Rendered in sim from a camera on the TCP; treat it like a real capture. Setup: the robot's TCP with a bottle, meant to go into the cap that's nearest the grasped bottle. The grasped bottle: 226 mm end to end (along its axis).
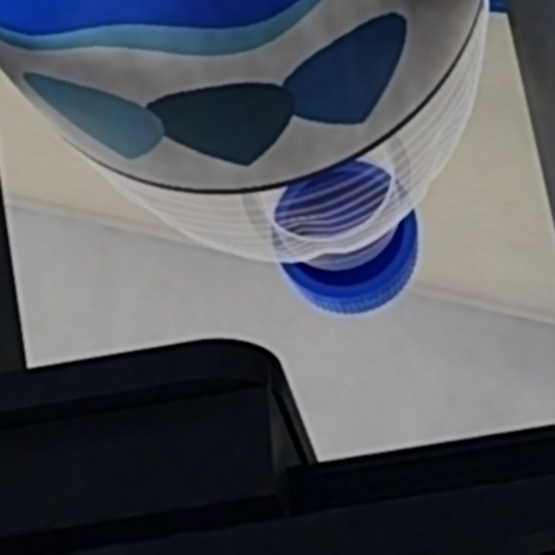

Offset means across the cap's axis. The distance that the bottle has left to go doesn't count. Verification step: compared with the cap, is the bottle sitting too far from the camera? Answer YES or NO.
NO

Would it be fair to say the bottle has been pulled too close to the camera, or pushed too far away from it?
pulled

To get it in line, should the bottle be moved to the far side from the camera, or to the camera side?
To the far side from the camera, 3.5 mm.
